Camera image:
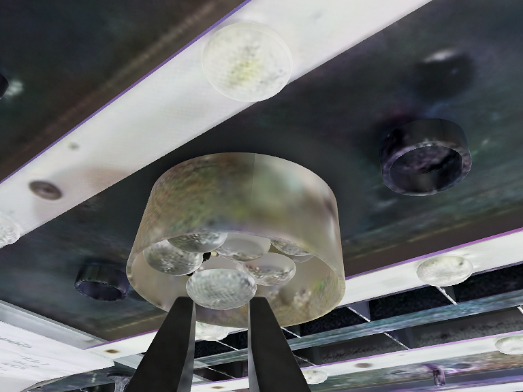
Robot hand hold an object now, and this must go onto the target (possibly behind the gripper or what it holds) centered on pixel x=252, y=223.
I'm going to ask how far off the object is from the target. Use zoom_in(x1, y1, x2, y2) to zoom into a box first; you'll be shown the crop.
zoom_in(140, 150, 310, 320)
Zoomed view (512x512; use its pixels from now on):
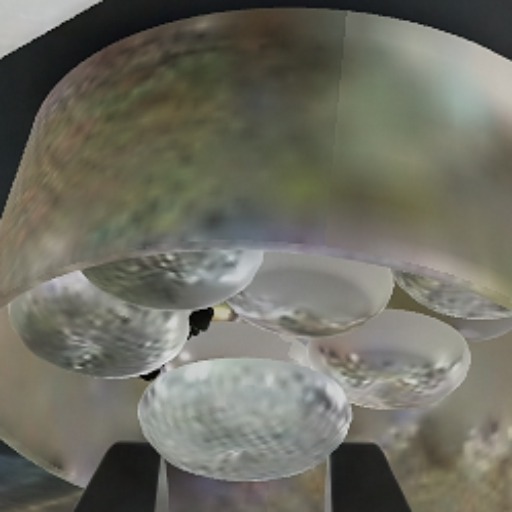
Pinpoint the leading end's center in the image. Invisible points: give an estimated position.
[245, 404]
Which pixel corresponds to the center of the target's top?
[337, 222]
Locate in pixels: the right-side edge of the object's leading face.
[351, 407]
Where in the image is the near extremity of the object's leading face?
[249, 355]
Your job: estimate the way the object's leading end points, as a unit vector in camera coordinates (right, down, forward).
[-0.02, -0.81, 0.59]
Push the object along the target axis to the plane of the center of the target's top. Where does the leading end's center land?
[266, 247]
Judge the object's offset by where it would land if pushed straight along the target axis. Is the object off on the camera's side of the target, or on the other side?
the other side
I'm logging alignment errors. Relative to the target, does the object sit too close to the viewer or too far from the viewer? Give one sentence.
It sits too far from the viewer.
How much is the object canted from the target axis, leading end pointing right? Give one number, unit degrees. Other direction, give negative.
-4.8
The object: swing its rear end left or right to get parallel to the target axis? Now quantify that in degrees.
left, 4.8°
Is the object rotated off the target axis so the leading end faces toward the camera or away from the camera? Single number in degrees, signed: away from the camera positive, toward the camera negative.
-0.3
